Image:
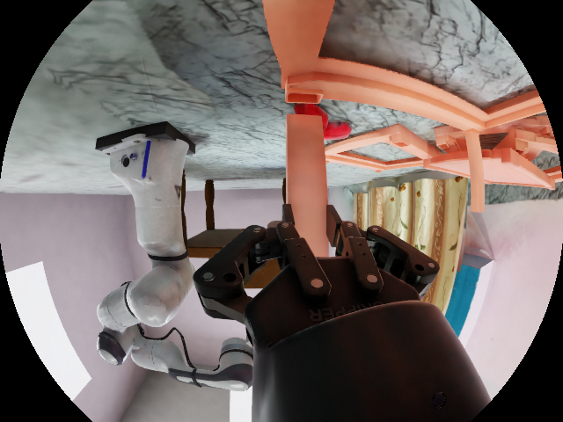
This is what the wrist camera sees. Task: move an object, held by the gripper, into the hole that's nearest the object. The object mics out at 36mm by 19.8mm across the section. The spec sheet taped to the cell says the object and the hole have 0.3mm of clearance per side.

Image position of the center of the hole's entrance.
(303, 98)
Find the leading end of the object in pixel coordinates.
(303, 119)
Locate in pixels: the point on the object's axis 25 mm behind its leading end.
(304, 140)
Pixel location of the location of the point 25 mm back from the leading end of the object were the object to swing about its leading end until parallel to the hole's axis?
(304, 142)
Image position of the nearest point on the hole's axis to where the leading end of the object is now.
(305, 122)
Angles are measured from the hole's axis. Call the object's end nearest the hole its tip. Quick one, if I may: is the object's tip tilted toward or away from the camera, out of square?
Away
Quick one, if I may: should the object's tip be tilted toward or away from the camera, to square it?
Toward
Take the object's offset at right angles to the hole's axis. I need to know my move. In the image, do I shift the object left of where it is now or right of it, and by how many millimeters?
Right of it, 2.1 mm
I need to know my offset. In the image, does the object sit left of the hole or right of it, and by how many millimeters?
Left of it, 2.1 mm
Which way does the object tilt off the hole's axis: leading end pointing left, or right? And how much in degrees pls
0 degrees
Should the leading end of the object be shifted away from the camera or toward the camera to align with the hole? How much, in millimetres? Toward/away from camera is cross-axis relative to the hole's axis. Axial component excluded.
Unclear from this view: somewhere between 1.0 mm toward and 9.0 mm away. A closer look or another angle would help.
